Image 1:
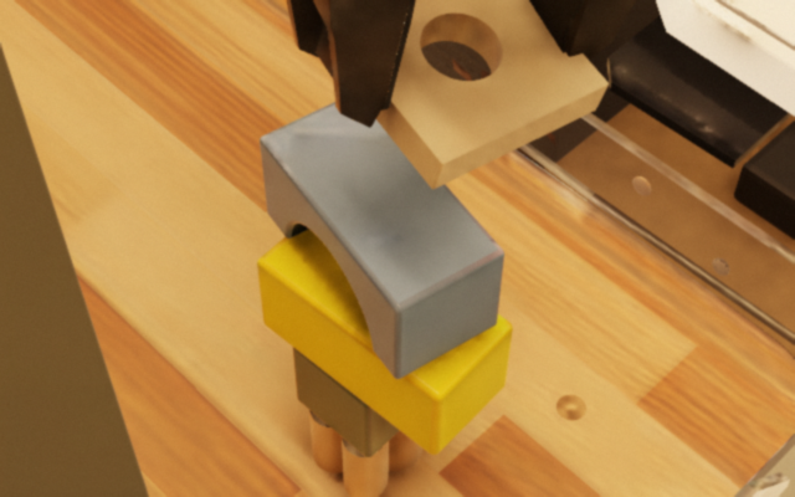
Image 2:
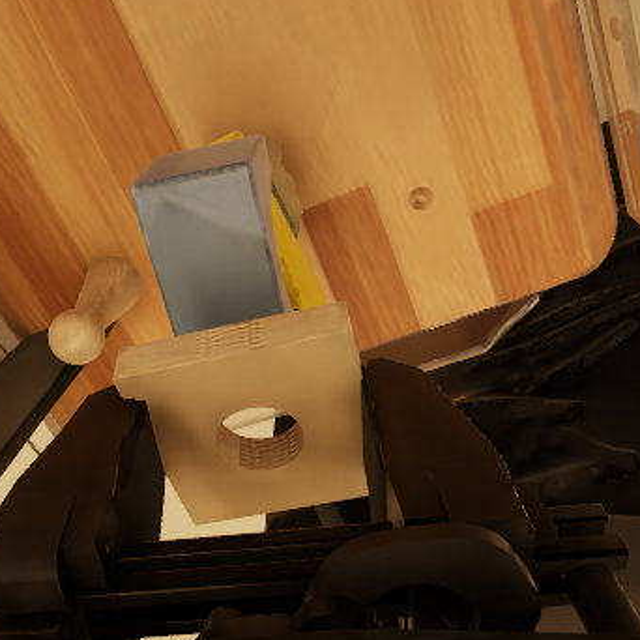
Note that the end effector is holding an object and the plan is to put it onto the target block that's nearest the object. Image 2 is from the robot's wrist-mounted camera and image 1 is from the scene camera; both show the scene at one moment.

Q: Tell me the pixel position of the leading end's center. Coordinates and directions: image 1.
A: [453, 73]
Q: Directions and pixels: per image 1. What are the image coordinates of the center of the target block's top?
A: [378, 191]
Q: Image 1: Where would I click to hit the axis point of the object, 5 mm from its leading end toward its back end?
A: [458, 58]
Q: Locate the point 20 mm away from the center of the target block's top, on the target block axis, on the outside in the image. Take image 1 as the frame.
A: [377, 133]
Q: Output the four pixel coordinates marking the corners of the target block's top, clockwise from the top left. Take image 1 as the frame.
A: [256, 135], [362, 85], [507, 251], [396, 311]
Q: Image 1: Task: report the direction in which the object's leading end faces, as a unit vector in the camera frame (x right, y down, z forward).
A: [-0.18, 0.50, 0.85]
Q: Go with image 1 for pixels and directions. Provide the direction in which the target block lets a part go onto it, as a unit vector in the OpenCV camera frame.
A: [-0.01, 0.60, 0.80]
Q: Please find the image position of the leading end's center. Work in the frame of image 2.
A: [261, 407]
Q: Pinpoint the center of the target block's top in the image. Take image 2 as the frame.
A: [219, 296]
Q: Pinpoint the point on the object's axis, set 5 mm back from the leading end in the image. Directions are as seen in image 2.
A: [261, 424]
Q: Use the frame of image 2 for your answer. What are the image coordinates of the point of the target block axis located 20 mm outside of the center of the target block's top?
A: [205, 333]
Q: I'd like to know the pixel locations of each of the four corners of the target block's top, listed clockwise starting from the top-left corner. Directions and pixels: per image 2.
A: [125, 186], [251, 160], [302, 392], [193, 407]
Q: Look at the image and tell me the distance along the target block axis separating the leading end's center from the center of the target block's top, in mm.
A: 39 mm
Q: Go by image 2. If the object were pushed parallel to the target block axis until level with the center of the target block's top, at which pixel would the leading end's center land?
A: [278, 321]
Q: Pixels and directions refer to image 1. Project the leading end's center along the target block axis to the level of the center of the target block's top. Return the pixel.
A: [446, 193]
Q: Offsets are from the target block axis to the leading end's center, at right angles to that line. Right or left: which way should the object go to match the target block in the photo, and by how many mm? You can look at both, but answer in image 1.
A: Left, 16 mm
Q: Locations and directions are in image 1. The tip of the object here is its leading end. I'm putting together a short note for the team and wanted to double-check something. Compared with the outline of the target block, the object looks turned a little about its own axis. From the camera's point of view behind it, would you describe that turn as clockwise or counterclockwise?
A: Counterclockwise
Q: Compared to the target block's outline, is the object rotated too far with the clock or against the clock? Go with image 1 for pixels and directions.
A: against
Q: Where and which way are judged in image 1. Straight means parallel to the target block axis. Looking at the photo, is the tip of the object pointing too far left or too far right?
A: It's pointing too far left.
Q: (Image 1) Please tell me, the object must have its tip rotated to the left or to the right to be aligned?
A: To the right.
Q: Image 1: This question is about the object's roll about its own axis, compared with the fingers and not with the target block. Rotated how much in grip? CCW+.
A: +10°
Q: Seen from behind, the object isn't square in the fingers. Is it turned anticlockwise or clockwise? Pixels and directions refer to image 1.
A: anticlockwise
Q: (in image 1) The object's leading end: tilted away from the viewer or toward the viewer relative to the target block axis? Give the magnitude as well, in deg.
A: Away, 6 deg
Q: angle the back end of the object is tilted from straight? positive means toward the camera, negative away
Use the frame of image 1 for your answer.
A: +6°
